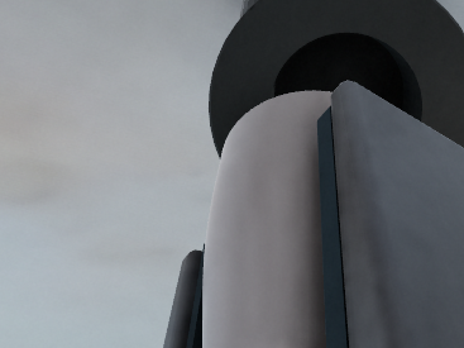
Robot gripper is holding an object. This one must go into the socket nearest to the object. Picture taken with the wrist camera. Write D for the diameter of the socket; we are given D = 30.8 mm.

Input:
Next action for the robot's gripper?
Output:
Tilt the object's back end 24° up in the image, pivoting on its leading end. Move the object 7 mm right and 5 mm up in the image. Then guide it straight in.
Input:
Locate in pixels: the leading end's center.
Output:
(312, 166)
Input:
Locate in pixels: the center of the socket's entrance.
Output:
(345, 109)
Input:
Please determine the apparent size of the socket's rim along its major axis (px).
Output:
153 px
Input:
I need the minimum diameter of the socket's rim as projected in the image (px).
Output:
149 px
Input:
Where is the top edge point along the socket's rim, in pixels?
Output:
(346, 32)
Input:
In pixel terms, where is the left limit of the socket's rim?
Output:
(269, 109)
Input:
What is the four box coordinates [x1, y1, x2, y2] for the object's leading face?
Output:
[221, 89, 404, 231]
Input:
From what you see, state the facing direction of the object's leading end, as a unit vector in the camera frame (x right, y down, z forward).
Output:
[0.02, -0.56, 0.83]
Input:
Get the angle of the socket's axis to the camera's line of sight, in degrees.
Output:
11°
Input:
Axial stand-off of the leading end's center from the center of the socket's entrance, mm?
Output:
Unclear when looking along the axis: roughly 17 to 30 mm. A side view would help.
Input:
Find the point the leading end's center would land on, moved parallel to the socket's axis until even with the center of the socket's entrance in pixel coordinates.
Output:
(310, 133)
